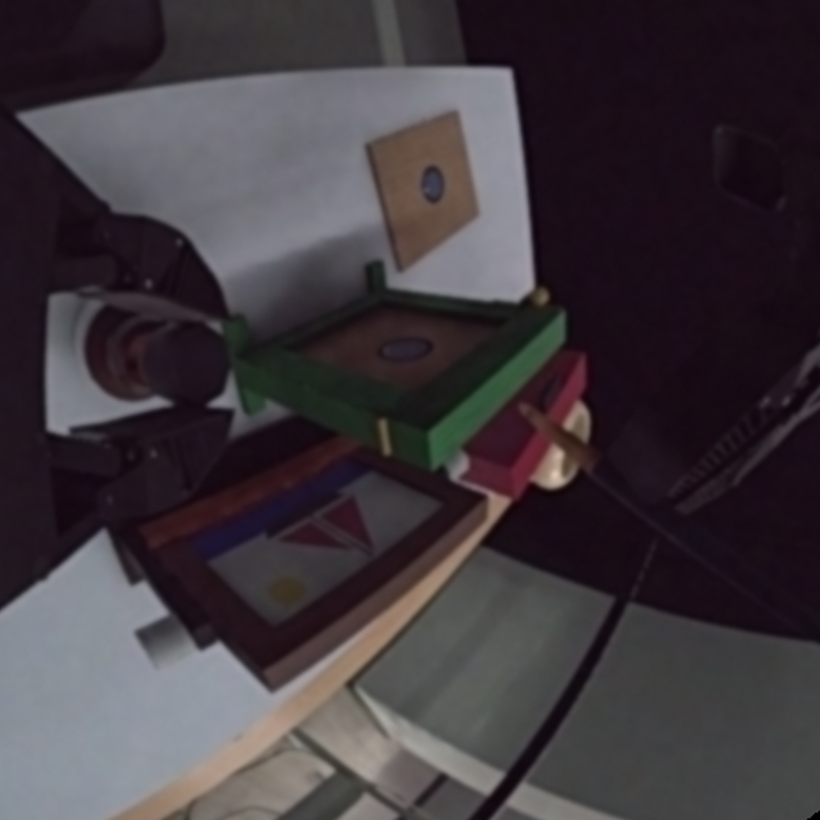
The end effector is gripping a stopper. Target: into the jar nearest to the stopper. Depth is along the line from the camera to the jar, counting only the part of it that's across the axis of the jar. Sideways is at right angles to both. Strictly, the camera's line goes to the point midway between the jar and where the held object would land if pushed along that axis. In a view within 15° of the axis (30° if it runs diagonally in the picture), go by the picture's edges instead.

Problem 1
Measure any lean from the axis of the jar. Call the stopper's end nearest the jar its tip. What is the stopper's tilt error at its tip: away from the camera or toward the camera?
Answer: The tip is off by 8° toward the camera.

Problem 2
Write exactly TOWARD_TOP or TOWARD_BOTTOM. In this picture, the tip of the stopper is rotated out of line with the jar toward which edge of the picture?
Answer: TOWARD_BOTTOM

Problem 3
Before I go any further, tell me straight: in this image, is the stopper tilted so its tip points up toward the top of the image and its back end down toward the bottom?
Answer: No

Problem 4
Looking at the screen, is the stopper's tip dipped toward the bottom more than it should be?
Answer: Yes

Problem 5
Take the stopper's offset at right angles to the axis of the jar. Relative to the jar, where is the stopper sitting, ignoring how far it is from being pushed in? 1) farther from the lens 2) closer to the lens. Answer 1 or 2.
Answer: 2

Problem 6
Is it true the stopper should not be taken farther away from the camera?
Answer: No

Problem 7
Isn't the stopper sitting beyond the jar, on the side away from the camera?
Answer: No
